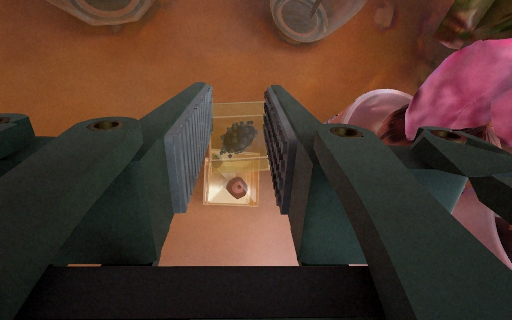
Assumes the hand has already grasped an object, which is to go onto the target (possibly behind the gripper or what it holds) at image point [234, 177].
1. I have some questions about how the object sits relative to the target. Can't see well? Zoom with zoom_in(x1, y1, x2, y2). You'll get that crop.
zoom_in(130, 60, 310, 240)
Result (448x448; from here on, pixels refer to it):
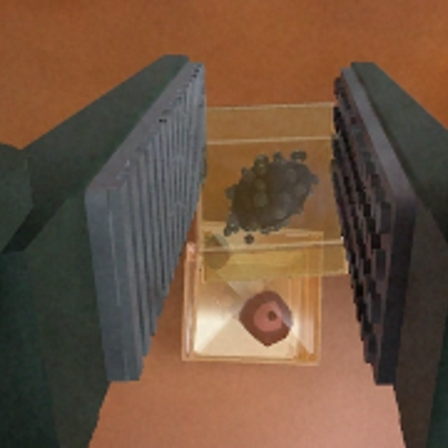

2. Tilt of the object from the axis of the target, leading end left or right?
Right

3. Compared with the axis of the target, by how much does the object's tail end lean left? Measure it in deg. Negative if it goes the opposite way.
11

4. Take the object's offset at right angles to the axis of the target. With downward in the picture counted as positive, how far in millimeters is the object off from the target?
-16 mm

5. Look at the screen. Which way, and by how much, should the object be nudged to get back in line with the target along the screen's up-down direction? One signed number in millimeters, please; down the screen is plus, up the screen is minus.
+16 mm

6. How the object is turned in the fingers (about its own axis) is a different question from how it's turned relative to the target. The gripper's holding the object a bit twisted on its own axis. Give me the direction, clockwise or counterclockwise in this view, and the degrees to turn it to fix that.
Clockwise, 5°

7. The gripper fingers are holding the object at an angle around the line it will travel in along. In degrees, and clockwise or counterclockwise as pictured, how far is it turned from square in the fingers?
5 degrees, counterclockwise

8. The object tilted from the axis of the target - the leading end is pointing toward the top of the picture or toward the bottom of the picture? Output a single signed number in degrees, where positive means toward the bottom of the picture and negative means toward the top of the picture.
8

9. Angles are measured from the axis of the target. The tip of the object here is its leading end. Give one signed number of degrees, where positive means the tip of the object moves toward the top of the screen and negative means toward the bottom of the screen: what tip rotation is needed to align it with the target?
8

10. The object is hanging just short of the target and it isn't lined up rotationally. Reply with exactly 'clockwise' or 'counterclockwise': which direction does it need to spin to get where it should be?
clockwise

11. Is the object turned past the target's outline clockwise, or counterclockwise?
counterclockwise

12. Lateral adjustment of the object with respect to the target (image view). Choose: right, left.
Right

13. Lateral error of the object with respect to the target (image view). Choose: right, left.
Left

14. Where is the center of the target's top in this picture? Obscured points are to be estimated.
(259,292)

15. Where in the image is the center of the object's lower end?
(270,206)

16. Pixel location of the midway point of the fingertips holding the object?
(269,124)

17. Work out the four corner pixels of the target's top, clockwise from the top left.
(198,218), (324,230), (320,366), (188,361)

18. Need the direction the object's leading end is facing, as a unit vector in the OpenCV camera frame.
[-0.06, 0.34, 0.94]

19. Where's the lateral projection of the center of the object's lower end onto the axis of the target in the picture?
(273,281)

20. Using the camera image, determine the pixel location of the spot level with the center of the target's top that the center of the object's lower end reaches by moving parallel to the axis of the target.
(257,225)

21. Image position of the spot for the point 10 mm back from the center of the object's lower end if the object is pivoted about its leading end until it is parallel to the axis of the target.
(280,193)
